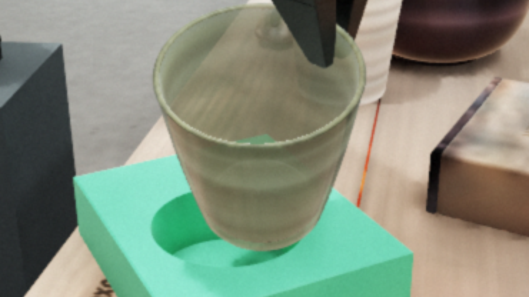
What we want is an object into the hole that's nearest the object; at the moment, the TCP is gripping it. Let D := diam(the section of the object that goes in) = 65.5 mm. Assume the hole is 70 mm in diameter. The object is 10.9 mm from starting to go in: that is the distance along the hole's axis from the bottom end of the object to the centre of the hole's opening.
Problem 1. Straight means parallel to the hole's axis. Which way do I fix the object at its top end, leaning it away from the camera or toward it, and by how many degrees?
Away from the camera, 22°
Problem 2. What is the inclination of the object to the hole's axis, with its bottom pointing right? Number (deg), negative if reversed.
1
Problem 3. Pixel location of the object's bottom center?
[261, 203]
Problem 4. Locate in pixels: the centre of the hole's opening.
[227, 223]
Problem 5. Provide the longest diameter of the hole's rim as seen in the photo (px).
155 px
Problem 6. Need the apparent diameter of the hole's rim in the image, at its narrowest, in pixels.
80 px
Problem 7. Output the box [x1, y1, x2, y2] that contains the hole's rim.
[151, 186, 305, 267]
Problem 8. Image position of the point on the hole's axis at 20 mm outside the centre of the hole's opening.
[226, 184]
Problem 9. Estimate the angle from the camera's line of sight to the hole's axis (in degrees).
59°
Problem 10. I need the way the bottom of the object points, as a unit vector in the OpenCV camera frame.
[0.07, 0.70, 0.71]
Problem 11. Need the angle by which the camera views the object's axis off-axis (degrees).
38°
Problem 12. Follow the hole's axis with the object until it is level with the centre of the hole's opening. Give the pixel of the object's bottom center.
[261, 224]
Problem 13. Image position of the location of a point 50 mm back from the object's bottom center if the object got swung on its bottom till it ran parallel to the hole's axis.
[261, 100]
